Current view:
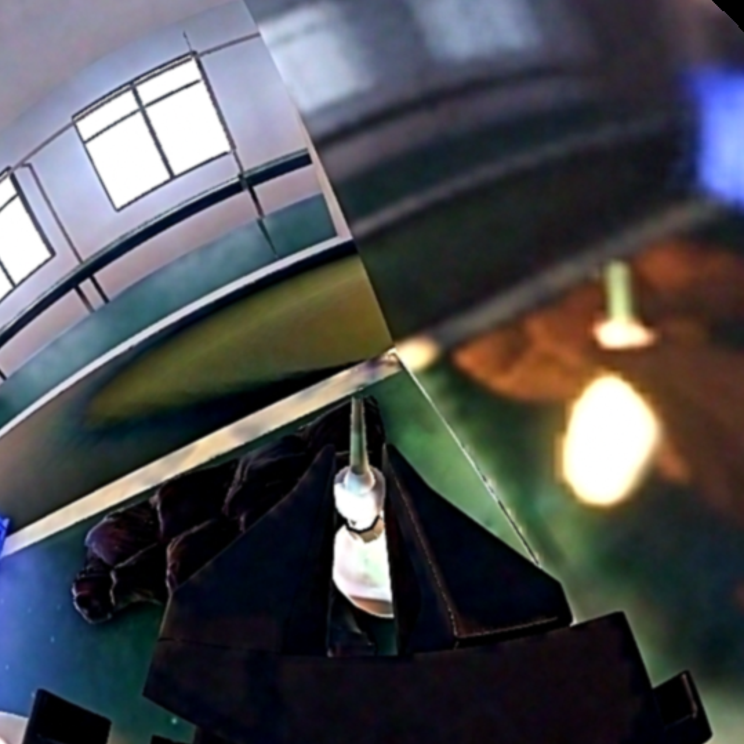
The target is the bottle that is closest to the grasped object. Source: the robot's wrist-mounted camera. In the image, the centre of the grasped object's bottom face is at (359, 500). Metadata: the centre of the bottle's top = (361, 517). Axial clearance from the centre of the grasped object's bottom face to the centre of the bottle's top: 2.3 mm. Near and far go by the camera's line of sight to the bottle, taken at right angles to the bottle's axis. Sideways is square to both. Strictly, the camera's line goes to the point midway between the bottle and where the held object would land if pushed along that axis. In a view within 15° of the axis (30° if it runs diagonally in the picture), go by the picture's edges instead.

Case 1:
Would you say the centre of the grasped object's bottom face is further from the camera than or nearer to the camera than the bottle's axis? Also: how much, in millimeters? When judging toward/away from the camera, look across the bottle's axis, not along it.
4.3 mm further
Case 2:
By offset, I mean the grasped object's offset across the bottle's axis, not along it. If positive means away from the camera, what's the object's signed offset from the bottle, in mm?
+4.3 mm
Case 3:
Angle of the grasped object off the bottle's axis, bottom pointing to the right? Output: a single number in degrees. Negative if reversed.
-13.1
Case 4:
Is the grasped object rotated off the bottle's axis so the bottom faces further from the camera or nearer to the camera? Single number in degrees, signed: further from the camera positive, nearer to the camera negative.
6.5
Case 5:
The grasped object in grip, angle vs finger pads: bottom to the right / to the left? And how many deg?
1.3 deg right
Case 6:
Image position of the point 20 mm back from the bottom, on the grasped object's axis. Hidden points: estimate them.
(358, 464)
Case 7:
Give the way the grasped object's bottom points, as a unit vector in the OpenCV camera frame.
[0.03, 0.72, 0.69]
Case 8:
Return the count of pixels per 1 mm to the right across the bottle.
3.1
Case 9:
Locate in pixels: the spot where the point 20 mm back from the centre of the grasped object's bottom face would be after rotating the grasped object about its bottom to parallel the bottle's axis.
(341, 466)
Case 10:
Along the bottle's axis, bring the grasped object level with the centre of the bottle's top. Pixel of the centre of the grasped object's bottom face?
(361, 503)
